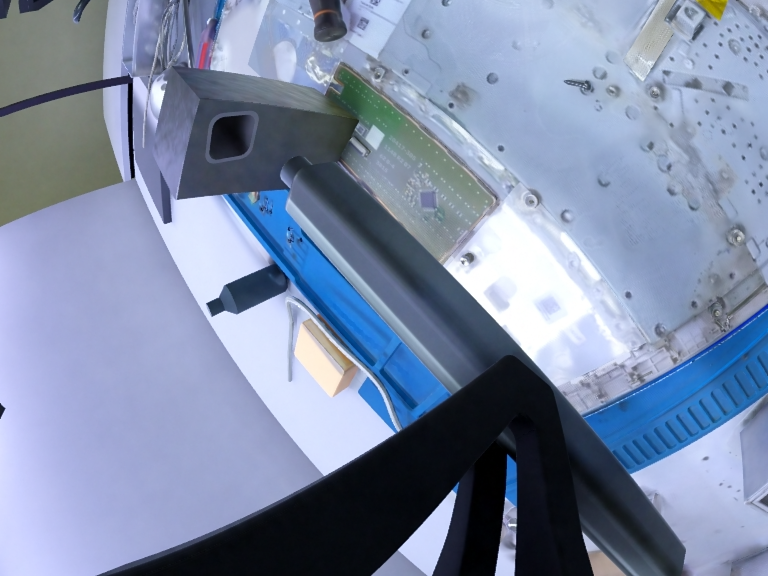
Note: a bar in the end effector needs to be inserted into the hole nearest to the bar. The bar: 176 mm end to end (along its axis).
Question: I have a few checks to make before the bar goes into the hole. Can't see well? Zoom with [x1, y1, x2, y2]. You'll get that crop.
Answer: [190, 30, 550, 390]
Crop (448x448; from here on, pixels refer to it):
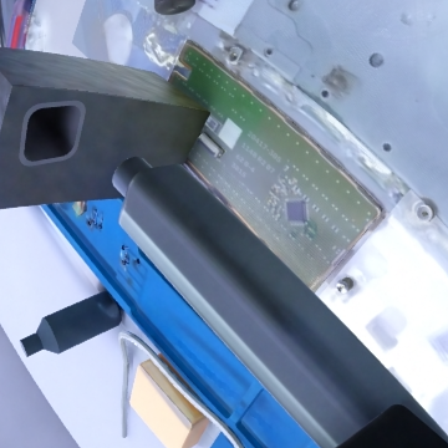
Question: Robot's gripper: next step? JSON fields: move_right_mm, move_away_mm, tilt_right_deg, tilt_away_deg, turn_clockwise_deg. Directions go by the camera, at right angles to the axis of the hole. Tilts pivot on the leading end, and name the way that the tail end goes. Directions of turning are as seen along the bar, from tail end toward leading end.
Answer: {"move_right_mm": -8.0, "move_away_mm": 5.7, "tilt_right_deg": 0, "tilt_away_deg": -2, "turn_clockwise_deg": 0}
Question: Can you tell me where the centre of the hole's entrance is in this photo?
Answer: (52, 133)
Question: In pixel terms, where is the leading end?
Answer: (128, 172)
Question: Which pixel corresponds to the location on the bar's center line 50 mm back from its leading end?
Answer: (270, 319)
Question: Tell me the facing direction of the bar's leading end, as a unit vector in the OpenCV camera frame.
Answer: [-0.66, -0.71, 0.24]
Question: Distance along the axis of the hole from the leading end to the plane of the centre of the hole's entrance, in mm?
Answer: 39.7 mm
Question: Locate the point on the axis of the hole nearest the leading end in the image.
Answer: (114, 204)
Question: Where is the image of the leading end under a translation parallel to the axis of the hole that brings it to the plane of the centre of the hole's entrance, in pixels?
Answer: (62, 105)
